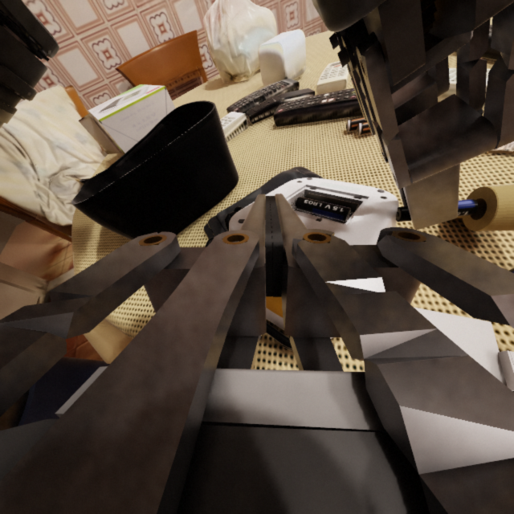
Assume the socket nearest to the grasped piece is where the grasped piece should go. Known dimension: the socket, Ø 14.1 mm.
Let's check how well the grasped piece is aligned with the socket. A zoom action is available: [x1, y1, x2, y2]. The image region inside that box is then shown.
[414, 160, 514, 260]
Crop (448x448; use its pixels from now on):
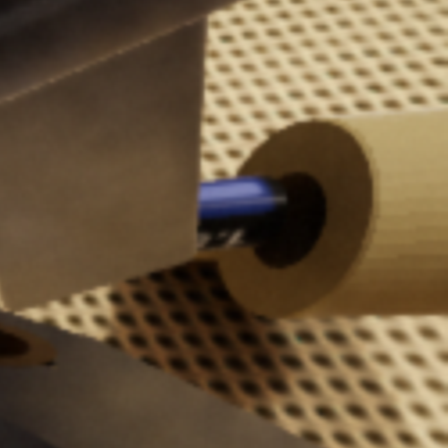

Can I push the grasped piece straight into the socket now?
No. Tilt the grasped piece's rear end 3° toward the top of the picture and 5° away from the viewer, pivoting on its leading end. Shift the grasped piece 1.7 mm toward the bottom of the picture and 1.7 mm away from the viewer. Then push it straight in.
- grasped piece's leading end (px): (261, 210)
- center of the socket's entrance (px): (286, 220)
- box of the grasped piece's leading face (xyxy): [231, 173, 293, 246]
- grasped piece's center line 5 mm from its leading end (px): (220, 214)
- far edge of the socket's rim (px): (250, 222)
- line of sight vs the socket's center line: 59°
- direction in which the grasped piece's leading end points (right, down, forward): [0.97, -0.06, -0.24]
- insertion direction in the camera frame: [0.95, 0.01, -0.31]
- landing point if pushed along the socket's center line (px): (297, 208)
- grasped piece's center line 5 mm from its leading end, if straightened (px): (218, 212)
